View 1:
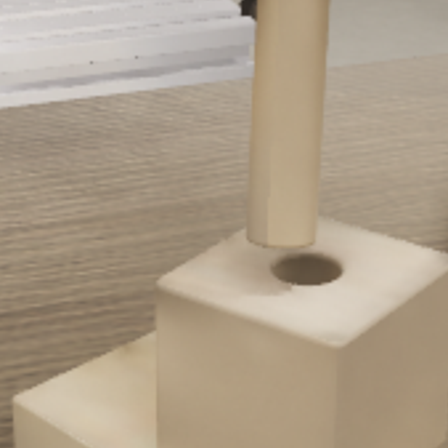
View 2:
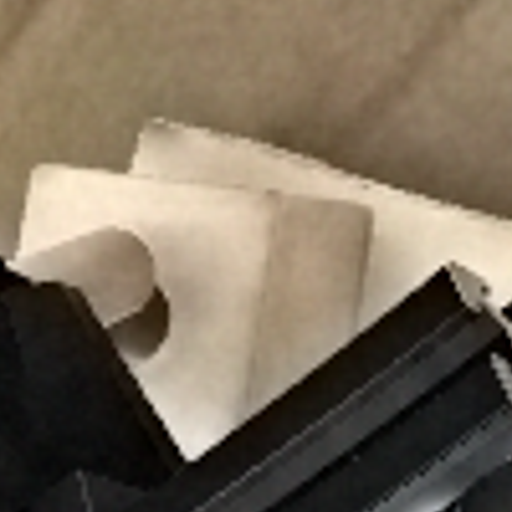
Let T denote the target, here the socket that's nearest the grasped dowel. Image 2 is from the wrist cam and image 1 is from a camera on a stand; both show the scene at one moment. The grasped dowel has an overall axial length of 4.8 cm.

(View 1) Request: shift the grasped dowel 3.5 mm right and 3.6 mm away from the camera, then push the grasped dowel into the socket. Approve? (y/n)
No. Swing the grasped dowel's back end 2° left and 13° toward the camera, pivoting on its leading end. Then make that move, and push it straight in.
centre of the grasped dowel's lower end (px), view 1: (280, 241)
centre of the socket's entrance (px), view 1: (306, 267)
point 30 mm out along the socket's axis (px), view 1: (311, 55)
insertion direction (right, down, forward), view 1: [-0.02, 0.92, 0.39]
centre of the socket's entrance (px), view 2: (126, 317)
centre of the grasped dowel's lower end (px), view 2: (115, 270)
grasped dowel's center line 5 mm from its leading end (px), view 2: (93, 280)
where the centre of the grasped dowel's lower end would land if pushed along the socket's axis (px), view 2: (141, 272)
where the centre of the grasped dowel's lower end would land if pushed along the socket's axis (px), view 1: (280, 279)
